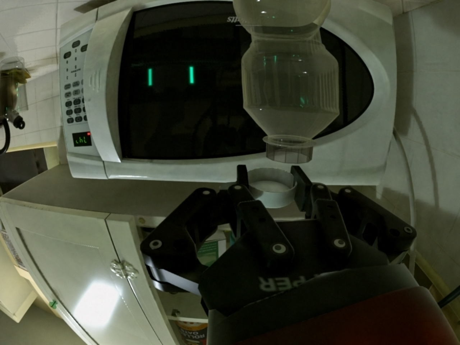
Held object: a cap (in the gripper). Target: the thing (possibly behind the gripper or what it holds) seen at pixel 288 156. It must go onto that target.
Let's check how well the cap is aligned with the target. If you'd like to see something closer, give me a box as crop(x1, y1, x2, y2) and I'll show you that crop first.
crop(200, 100, 360, 260)
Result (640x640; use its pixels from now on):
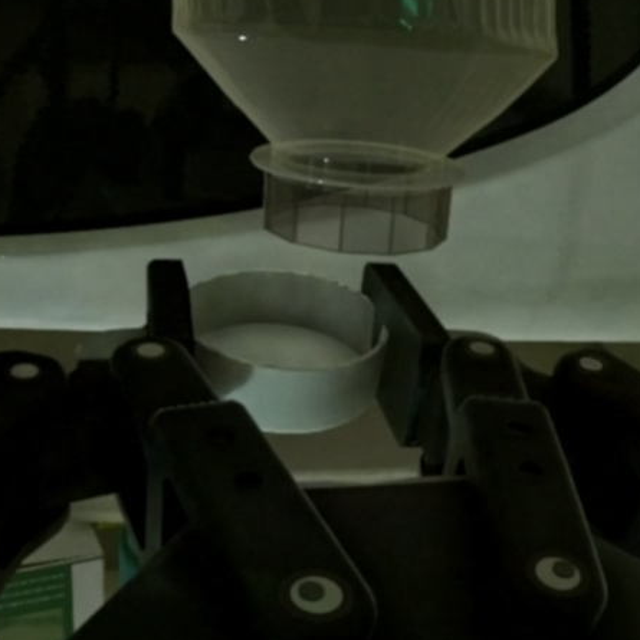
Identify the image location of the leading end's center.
[284, 314]
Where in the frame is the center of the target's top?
[354, 227]
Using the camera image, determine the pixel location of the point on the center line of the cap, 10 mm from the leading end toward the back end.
[278, 359]
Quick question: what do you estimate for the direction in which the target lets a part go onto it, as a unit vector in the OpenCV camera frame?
[-0.01, -0.94, -0.34]
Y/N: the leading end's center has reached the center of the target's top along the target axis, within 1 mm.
No
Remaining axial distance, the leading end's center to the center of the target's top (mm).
17.2 mm
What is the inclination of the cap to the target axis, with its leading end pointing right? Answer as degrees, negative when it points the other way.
3
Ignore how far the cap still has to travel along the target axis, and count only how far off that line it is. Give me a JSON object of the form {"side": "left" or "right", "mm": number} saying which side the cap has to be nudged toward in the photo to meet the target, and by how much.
{"side": "right", "mm": 11.9}
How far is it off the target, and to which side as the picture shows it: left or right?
11.9 mm to the left
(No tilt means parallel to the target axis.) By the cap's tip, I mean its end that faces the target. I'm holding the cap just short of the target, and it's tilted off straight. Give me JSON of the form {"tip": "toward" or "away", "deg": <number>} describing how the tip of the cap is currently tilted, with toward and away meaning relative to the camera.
{"tip": "toward", "deg": 6}
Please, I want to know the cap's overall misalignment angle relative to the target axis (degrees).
6
